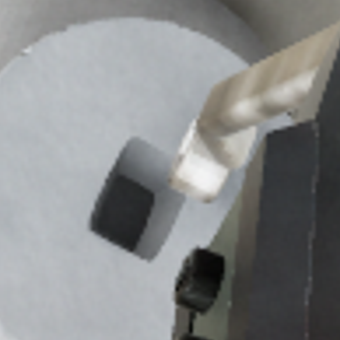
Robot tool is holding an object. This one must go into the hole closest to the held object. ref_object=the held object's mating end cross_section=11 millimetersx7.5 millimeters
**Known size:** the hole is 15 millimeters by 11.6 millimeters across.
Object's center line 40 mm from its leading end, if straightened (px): (300,97)
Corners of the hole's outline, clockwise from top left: (128,132), (198,171), (154,266), (82,227)
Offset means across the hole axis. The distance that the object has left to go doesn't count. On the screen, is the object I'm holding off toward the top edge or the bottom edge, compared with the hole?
top
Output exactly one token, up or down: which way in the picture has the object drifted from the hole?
up
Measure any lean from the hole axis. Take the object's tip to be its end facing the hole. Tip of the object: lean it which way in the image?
Left
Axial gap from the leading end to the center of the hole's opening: 2 mm
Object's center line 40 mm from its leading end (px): (291,122)
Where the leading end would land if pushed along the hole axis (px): (189,168)
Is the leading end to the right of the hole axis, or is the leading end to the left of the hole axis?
Right
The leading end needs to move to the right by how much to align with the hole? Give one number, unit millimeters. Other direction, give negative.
-7
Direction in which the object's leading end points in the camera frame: [-0.36, 0.30, 0.88]
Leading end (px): (195,164)
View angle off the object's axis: 19 degrees
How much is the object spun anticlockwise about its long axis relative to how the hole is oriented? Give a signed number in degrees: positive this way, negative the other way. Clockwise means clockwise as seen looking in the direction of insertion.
2
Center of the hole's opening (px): (141,198)
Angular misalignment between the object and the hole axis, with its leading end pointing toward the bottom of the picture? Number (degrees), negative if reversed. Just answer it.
-5
